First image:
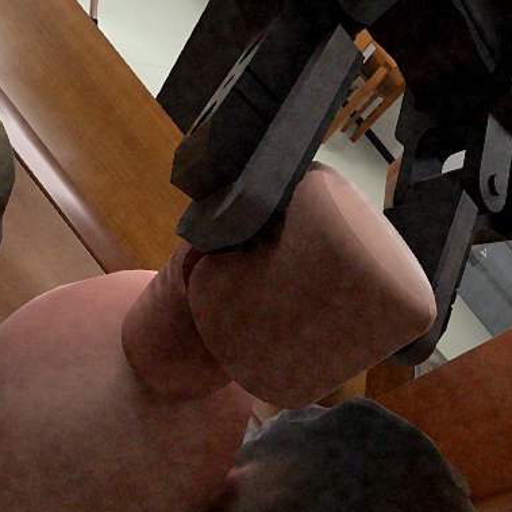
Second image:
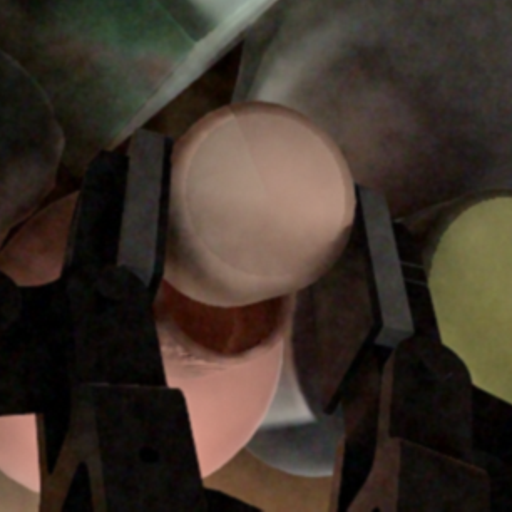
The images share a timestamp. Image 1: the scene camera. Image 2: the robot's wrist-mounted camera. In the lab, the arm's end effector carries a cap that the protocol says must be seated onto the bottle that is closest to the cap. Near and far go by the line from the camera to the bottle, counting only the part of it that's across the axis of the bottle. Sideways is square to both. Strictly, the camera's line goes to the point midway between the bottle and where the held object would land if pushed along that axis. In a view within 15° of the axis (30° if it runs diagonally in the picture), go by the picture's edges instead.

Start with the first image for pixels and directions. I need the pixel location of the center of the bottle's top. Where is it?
(240, 287)
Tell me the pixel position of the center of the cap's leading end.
(265, 324)
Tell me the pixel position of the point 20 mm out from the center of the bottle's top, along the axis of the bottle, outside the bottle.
(299, 230)
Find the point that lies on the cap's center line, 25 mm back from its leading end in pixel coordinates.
(368, 243)
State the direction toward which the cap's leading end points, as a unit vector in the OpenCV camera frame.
[-0.73, 0.57, 0.37]
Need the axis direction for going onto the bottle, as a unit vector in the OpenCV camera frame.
[-0.66, 0.54, 0.53]
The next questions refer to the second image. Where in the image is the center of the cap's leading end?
(225, 218)
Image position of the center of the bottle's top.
(225, 285)
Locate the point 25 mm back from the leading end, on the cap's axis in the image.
(261, 196)
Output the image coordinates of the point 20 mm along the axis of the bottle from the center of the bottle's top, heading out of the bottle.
(267, 263)
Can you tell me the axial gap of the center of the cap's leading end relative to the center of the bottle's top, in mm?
5.6 mm
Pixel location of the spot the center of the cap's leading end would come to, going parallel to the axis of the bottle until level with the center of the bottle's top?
(215, 225)
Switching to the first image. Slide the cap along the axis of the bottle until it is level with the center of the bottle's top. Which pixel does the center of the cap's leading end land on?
(249, 338)
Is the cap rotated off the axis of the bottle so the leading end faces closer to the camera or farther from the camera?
closer
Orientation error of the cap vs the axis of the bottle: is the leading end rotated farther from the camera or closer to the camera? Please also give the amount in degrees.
closer, 10°
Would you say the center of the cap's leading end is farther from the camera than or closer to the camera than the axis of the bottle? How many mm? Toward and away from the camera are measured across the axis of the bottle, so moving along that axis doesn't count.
closer, 8.1 mm
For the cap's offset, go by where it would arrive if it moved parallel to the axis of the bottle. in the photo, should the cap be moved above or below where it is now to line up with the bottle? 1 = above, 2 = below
1
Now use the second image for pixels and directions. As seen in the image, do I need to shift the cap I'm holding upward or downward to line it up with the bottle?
downward
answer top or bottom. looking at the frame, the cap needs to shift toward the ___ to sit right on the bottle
bottom
